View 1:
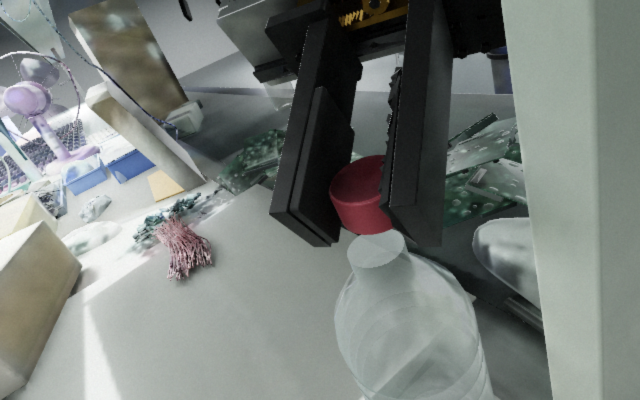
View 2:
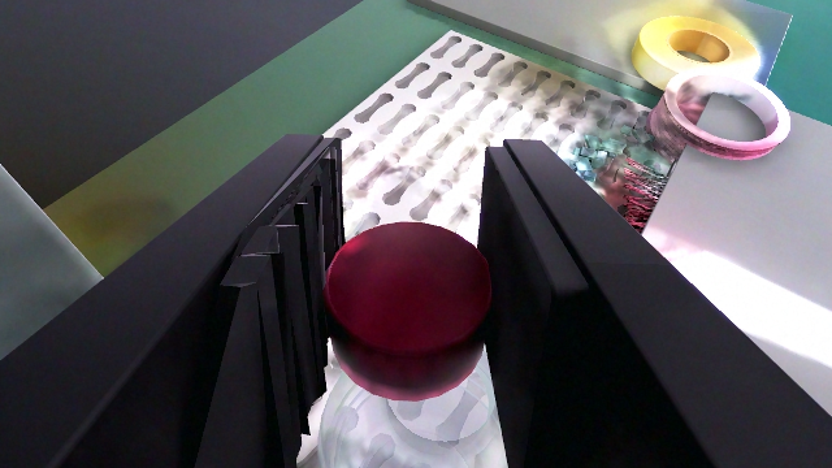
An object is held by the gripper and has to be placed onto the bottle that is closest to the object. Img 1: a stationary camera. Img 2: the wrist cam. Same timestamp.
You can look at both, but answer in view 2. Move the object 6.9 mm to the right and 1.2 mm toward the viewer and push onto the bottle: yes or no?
No. Swing the object's rear end 7 degrees toward the viewer, pivoting on its lower end. Then make that move, and slide it straight on.
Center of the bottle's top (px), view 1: [375, 246]
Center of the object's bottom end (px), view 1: [377, 209]
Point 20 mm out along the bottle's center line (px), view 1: [359, 203]
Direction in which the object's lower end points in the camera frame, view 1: [0.38, 0.73, 0.56]
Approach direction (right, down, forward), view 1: [0.34, 0.81, 0.47]
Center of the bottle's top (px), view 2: [441, 381]
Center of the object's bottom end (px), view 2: [408, 330]
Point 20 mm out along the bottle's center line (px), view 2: [450, 338]
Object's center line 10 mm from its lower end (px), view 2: [409, 294]
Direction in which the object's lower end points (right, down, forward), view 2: [-0.02, 0.69, 0.72]
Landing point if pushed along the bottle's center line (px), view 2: [406, 371]
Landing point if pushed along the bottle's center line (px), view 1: [391, 250]

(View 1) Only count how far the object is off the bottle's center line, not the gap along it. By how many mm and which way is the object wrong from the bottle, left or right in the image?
5.3 mm right

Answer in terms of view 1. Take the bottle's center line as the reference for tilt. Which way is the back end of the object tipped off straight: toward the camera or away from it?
The back end is tipped toward the camera.

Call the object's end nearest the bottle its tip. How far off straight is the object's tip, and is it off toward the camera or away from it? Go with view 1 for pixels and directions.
7°, away from the camera
